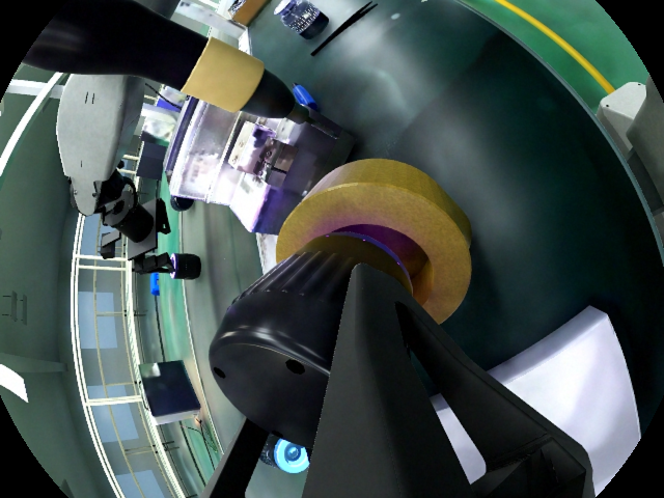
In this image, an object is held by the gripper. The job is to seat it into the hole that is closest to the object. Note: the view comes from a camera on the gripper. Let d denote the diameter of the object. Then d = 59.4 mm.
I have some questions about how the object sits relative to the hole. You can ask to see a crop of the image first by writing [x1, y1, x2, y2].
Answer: [210, 108, 600, 498]
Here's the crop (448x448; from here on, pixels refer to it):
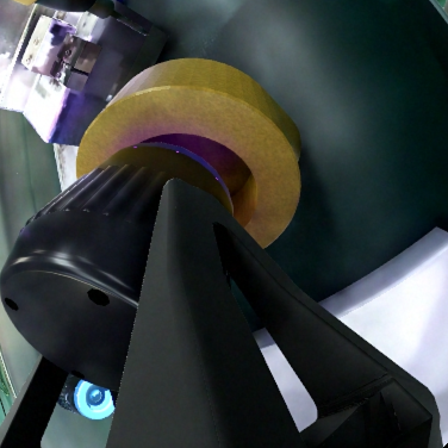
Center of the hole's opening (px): (183, 199)
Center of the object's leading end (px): (159, 211)
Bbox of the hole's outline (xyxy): [113, 134, 257, 246]
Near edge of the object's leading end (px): (176, 143)
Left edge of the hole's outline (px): (113, 181)
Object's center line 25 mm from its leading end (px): (139, 248)
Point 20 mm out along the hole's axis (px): (175, 235)
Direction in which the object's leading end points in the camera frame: [0.31, -0.35, 0.89]
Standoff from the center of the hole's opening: 8 mm
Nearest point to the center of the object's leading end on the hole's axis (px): (180, 212)
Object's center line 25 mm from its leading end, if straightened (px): (144, 261)
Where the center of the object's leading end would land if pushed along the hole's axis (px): (163, 198)

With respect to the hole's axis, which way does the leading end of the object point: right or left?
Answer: Right

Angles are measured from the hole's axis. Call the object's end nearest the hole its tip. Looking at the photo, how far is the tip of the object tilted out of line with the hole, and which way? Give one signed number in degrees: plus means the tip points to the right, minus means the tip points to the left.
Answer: 5°

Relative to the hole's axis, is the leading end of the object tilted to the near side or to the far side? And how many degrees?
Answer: 12° to the far side

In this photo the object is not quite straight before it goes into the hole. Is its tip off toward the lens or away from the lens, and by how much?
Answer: Away from the lens, 12°

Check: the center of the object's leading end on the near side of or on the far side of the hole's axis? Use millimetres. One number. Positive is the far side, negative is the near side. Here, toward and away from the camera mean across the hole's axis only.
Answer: 2

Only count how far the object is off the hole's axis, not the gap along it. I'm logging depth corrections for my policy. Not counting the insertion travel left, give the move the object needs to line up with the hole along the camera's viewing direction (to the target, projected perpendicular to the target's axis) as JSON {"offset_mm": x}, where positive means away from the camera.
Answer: {"offset_mm": -2}
